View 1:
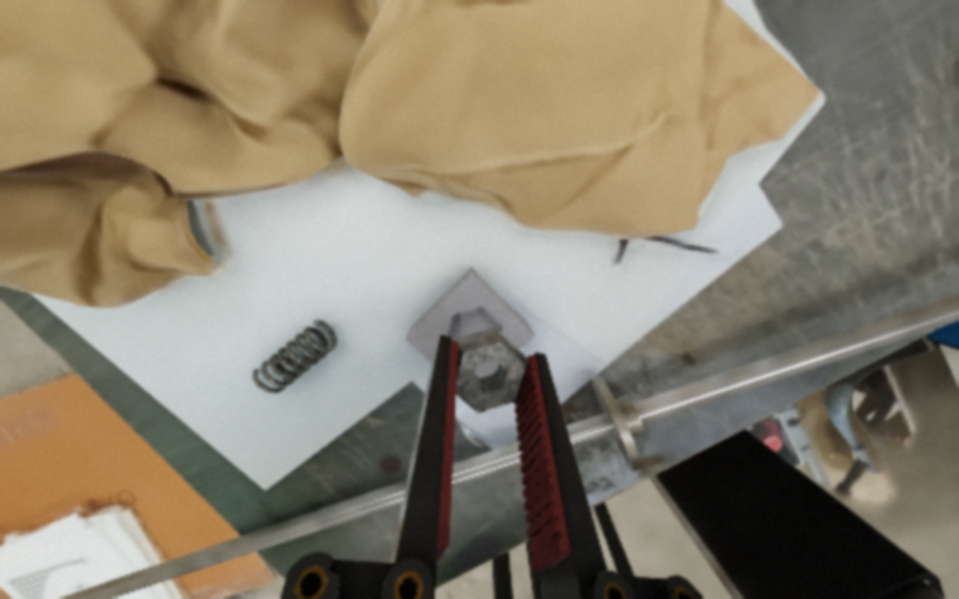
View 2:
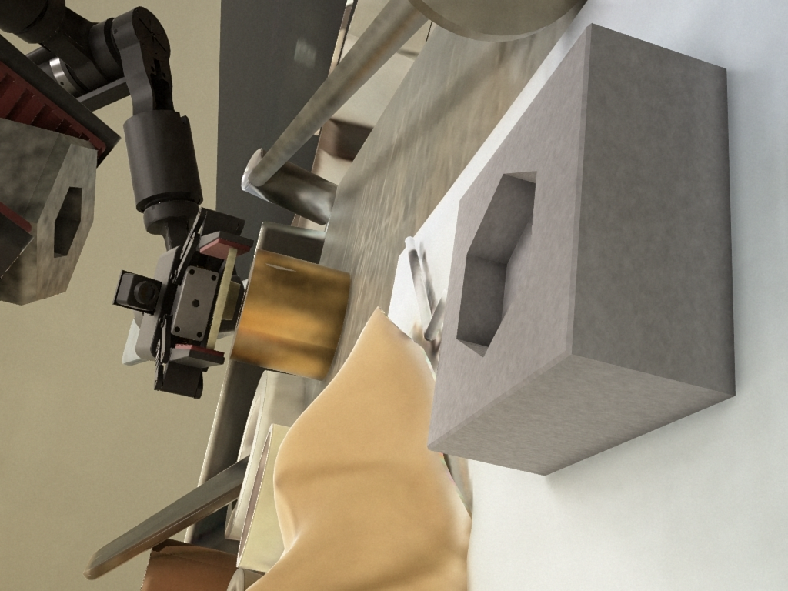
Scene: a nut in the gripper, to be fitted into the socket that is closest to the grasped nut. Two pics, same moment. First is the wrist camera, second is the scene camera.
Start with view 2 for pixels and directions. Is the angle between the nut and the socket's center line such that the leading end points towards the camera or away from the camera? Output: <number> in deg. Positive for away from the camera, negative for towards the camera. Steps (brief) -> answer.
Leading end at (68, 222)
10 mm back along its center line: (12, 208)
If it were straight, that would be at (10, 207)
The difference has a component of 1.5 px away from the camera
At about 1.48 px/mm, that's 1.5 / 1.48 = 1.0 mm
Its tail end leans asin(1.0 / 10) = 6° that way, so its leading end points towards the camera
So: -6
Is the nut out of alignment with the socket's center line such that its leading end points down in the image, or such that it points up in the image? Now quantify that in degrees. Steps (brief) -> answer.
Leading end at (68, 222)
10 mm back along its center line: (12, 208)
If it were straight, that would be at (10, 207)
The difference has a component of 0.7 px down in the image
At about 5.57 px/mm, that's 0.7 / 5.57 = 0.1 mm
Its tail end leans asin(0.1 / 10) = 1° that way, so its leading end points up in the image
So: Up, 1 degree
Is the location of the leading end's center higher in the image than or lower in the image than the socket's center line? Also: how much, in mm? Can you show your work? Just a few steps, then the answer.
Leading end at (68, 222), socket at (493, 260)
Gap along the axis ≈ 77.3 mm
Pushed straight in, it lands at (466, 324)
Its miss has a component of 68.1 px down in the image
Scale that way ≈ 5.14 px/mm
Offset = 68.1 / 5.14 = 13.2 mm
So: Lower, 13.2 mm
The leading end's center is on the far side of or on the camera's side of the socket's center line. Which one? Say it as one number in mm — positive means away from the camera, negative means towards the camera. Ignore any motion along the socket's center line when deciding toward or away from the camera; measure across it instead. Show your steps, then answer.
View 2: leading end at (68, 222), socket at (493, 260)
View 1: leading end at (484, 362), socket at (474, 334)
Let g be the gap along the axis, d the offset away from view 2's camera, and s the offset downward in view 2
s ≈ 13.3 mm
In view 2 it looks 75.7 mm out along the axis: 0.96 g + 0.29 d - 0.01 s = 75.7
In view 1 it looks 3.6 mm across the axis (right is positive): 0.97 d - 0.23 s = 3.6
Solving: g = 76.9 mm, d = 6.9 mm
So: +6.9
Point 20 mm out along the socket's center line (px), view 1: (474, 345)
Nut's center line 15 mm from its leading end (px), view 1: (490, 376)
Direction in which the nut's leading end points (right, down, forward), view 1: [-0.14, -0.20, 0.97]
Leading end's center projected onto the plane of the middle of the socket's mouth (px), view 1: (477, 313)
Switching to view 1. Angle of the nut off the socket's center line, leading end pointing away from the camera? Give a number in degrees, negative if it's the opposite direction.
+2
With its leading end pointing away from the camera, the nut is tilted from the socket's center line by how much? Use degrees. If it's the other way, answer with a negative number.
+2
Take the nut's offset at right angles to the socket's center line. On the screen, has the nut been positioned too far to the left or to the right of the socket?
It has been positioned too far to the right.
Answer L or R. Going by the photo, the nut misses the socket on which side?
R
